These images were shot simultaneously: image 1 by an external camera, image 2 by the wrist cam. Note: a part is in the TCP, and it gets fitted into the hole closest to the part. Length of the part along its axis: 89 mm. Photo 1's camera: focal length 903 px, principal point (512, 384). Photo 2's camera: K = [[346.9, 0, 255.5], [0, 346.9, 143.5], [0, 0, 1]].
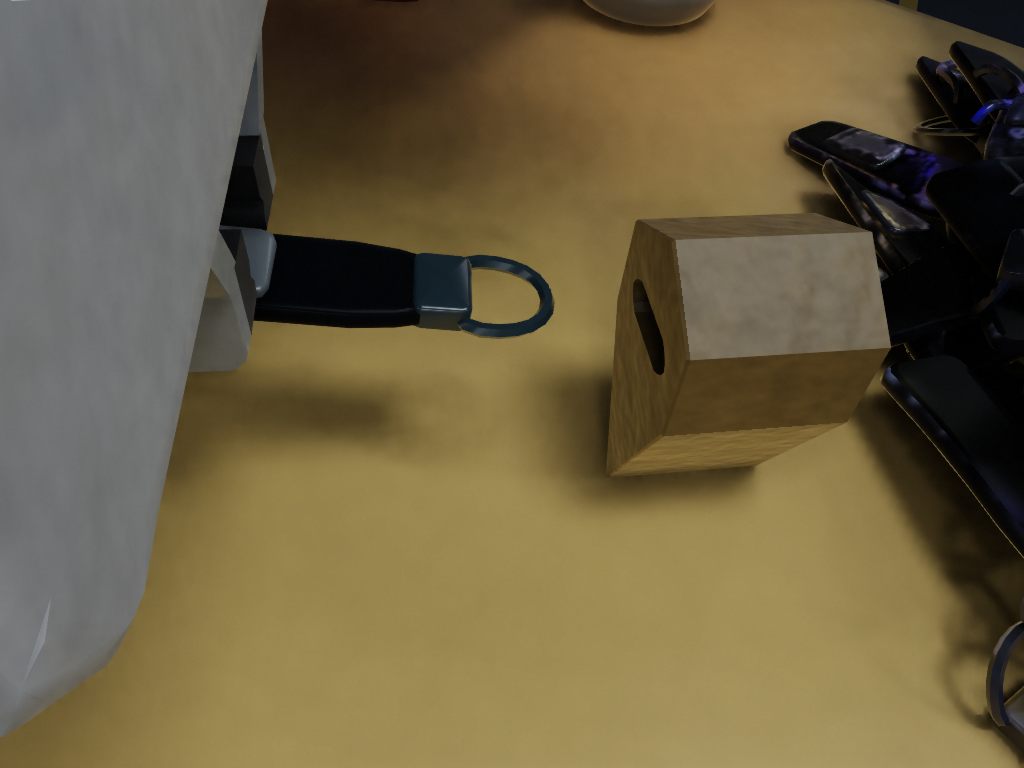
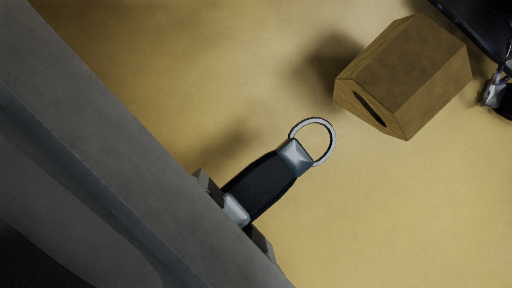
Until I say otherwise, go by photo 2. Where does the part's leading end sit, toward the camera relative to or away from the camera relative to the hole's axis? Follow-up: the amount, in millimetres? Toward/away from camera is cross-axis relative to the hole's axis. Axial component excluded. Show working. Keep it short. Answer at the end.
Photo 2: leading end at (331, 125), hole at (369, 109)
Photo 1: leading end at (554, 301), hole at (648, 325)
Let g be the gap along the axis, d the offset away from photo 2's camera, and s the offset downward in photo 2
s ≈ -6.4 mm
In photo 2 it looks 15.3 mm out along the axis: 0.97 g + 0.23 d = 15.3
In photo 1 it looks -5.5 mm across the axis (down is positive): 0.89 d + 0.45 s = -5.5
Solving: g = 16.5 mm, d = -2.9 mm
Answer: Toward, 2.9 mm

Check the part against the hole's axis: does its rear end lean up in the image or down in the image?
Up

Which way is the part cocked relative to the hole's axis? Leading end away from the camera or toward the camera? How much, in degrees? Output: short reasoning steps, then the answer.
Leading end at (331, 125)
50 mm back along its center line: (242, 200)
If it were straight, that would be at (249, 205)
The difference has a component of 2.6 px toward the camera
At about 0.46 px/mm, that's 2.6 / 0.46 = 5.7 mm
Its rear end leans asin(5.7 / 50) = 7° that way, so its leading end points away from the camera
Answer: Away, 7°

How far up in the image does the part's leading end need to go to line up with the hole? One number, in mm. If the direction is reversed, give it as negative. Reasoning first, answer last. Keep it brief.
Leading end at (331, 125), hole at (369, 109)
Gap along the axis ≈ 16.5 mm
Pushed straight in, it lands at (359, 97)
Its miss has a component of 14.9 px up in the image
Scale that way ≈ 2.35 px/mm
Offset = 14.9 / 2.35 = 6.3 mm
Answer: -6.3
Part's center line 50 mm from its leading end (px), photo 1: (281, 277)
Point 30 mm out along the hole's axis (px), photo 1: (488, 334)
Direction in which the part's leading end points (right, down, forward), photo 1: [0.99, 0.07, 0.15]
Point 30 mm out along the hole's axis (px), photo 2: (319, 157)
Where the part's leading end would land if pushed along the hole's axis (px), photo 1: (639, 296)

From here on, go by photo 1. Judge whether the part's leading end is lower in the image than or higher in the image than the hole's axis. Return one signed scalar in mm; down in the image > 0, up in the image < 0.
-5.5
